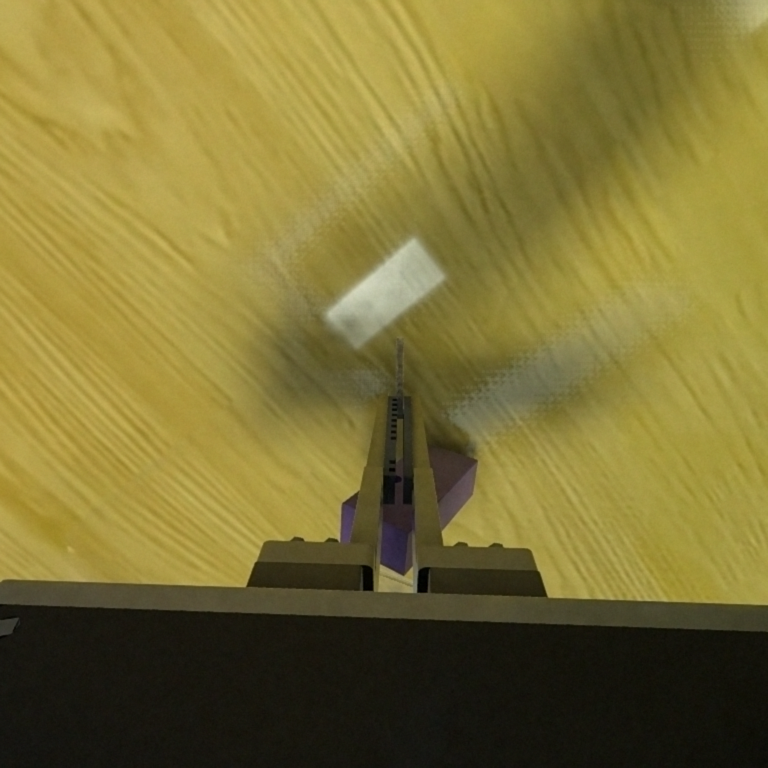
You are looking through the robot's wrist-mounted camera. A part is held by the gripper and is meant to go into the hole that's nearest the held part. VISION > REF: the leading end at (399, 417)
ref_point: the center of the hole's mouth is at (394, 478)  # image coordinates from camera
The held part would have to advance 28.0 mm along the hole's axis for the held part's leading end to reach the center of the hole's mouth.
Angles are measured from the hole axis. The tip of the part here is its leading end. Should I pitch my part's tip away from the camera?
No.
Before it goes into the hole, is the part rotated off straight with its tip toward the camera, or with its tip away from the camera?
It's rotated with its tip away from the camera.
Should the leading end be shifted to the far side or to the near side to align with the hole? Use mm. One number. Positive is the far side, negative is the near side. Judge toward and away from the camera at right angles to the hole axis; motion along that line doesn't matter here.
-4
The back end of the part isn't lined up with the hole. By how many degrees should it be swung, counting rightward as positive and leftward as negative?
+4°
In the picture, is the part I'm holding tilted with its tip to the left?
No
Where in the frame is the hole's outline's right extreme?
(402, 479)
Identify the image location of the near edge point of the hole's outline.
(394, 482)
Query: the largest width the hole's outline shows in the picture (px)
15 px
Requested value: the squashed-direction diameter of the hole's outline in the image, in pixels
8 px
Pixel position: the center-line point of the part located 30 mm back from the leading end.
(399, 351)
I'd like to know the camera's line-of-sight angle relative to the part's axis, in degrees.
60 deg
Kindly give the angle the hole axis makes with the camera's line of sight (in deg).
59 deg
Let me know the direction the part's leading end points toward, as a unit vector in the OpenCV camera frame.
[0.01, 0.90, 0.43]
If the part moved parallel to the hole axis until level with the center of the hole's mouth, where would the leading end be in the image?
(394, 474)
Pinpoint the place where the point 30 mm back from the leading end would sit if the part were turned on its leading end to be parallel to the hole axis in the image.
(404, 349)
